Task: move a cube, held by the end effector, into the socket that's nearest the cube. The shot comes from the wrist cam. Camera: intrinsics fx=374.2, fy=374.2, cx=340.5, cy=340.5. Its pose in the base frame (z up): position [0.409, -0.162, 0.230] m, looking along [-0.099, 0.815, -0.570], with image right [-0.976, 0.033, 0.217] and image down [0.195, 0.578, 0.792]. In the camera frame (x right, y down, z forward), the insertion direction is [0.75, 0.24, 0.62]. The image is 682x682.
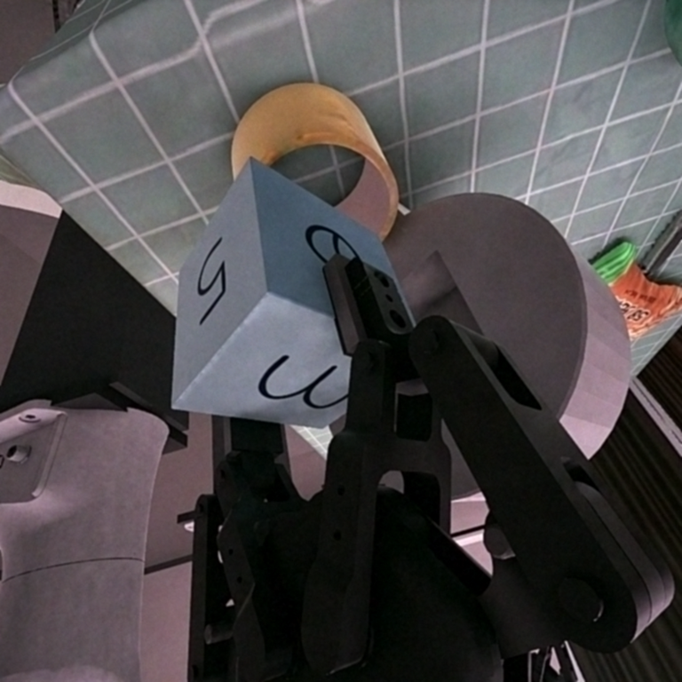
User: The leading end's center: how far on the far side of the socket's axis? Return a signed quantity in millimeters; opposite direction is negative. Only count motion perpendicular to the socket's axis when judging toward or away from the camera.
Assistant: 3
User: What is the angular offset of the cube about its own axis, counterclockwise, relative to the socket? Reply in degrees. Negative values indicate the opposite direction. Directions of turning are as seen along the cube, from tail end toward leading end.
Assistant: 0
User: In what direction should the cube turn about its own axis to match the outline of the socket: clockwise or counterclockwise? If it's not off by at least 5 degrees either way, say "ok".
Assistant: ok
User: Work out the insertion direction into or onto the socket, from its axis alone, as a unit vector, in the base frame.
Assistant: [-0.75, 0.66, 0.00]
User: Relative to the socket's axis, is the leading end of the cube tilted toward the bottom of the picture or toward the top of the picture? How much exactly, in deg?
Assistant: 1 degree down
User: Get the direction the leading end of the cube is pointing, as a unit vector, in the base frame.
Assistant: [-0.74, 0.67, 0.01]
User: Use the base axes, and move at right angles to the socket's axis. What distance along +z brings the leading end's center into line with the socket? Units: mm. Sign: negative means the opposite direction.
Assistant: -3
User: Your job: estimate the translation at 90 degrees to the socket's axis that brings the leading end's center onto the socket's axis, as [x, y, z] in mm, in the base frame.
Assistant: [-4.9, -5.5, -2.5]
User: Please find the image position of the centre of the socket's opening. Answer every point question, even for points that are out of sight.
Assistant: [413, 337]
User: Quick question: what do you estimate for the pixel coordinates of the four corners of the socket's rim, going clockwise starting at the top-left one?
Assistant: [356, 322], [437, 249], [498, 360], [389, 428]
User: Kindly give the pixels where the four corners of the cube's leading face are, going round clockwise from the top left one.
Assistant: [378, 234], [429, 354], [322, 430], [300, 315]
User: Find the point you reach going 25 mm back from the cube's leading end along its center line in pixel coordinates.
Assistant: [308, 315]
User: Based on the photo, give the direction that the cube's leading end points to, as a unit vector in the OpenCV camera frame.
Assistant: [0.75, 0.25, 0.62]
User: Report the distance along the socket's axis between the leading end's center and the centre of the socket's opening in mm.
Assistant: 39 mm
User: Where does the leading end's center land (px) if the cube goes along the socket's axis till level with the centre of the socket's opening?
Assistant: [404, 349]
